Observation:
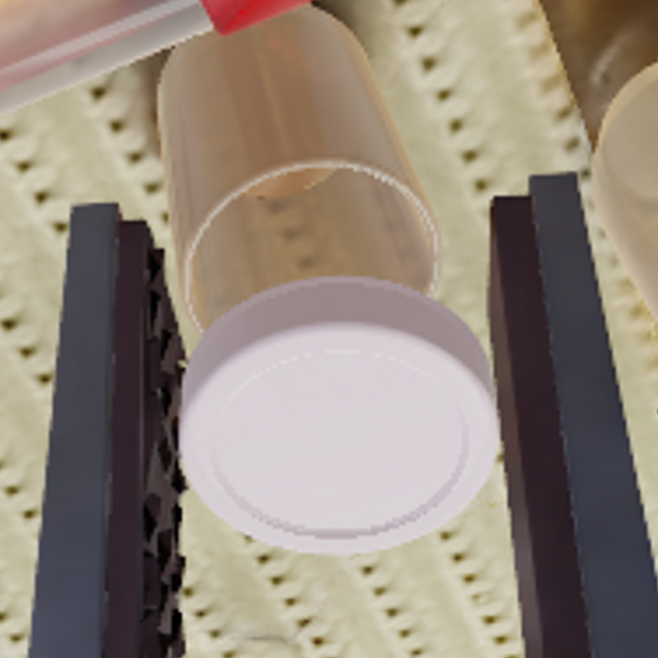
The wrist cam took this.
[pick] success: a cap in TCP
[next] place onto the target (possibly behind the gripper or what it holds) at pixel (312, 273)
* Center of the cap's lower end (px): [337, 395]
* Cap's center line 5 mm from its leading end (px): [338, 442]
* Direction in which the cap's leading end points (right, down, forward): [-0.01, -0.58, 0.82]
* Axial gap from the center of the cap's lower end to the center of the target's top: 1.0 cm
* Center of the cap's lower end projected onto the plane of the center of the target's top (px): [315, 315]
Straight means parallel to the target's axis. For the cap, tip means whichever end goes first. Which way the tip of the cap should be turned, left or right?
It should be turned to the left.
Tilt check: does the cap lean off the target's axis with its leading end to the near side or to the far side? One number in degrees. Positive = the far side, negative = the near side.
-3
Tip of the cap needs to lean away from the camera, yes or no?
Yes
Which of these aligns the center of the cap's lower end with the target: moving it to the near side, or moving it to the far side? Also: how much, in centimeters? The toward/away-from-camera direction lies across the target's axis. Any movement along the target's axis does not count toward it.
0.4 cm to the near side
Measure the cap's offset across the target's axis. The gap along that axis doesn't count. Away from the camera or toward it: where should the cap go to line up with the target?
Toward it
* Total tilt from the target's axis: 10°
